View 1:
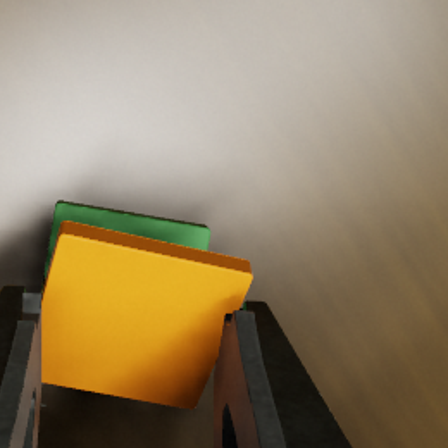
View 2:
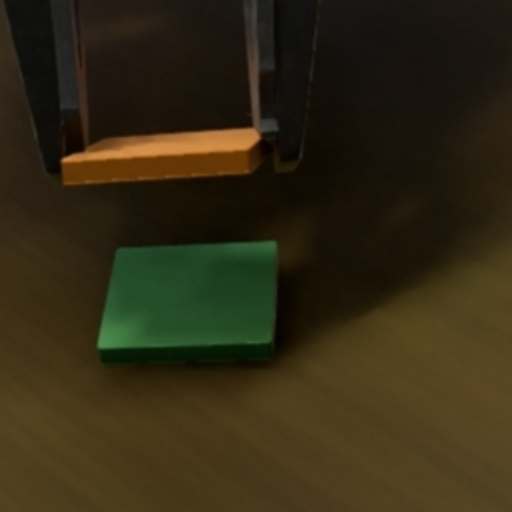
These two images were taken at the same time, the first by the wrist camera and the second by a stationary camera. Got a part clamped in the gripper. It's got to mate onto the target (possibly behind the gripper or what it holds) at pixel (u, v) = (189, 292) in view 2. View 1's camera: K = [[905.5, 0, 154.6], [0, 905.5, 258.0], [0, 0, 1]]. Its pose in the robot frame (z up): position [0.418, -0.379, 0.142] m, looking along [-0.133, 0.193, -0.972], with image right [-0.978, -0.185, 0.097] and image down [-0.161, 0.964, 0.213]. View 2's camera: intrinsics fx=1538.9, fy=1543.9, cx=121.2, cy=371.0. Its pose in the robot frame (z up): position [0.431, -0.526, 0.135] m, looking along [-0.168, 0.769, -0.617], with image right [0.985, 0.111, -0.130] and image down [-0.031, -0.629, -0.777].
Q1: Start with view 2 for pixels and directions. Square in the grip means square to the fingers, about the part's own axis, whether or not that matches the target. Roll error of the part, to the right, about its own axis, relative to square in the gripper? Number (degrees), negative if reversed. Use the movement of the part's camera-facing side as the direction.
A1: -12
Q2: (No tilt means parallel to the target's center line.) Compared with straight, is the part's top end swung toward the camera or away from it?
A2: The top end is swung away from the camera.
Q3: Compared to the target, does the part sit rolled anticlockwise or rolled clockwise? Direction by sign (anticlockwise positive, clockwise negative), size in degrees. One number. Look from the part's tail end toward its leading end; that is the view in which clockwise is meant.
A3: -4
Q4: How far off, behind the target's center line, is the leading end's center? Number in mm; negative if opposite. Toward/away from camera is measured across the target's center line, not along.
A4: -3
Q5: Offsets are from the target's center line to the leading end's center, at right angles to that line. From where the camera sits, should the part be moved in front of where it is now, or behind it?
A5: behind
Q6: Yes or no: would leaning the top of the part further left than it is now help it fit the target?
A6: yes
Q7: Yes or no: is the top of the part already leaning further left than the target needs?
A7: no
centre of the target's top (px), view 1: (120, 291)
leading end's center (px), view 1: (132, 313)
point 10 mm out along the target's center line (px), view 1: (125, 308)
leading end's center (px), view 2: (173, 167)
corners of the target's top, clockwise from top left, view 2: (115, 247), (278, 240), (272, 341), (95, 347)
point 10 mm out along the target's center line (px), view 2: (182, 235)
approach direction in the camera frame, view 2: [0.13, 0.78, 0.62]
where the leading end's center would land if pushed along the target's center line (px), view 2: (190, 304)
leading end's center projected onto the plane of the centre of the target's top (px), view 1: (121, 273)
